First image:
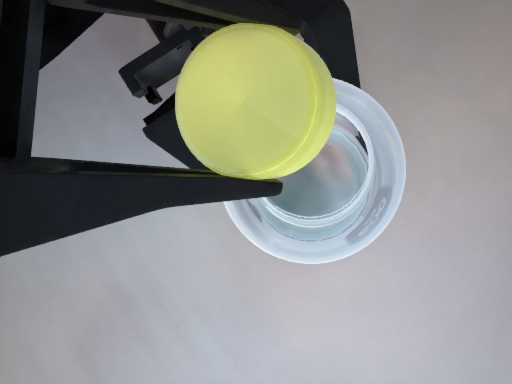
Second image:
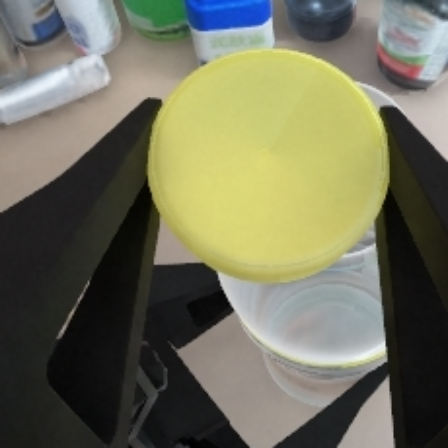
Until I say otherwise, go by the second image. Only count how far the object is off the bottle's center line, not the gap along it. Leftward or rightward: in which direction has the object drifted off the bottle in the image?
Leftward
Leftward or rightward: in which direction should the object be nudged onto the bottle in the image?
Rightward
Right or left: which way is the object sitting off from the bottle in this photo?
left
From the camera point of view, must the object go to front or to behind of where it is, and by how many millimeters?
To behind, 13.7 mm
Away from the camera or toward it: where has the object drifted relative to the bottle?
Toward it
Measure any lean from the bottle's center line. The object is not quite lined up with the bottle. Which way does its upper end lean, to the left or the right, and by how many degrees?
To the right, 5°
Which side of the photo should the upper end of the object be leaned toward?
The left.
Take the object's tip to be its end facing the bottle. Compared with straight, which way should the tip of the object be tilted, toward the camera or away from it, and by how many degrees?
Toward the camera, 14°
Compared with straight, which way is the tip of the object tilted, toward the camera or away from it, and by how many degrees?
Away from the camera, 14°
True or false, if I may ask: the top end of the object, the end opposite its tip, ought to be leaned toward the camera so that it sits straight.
False
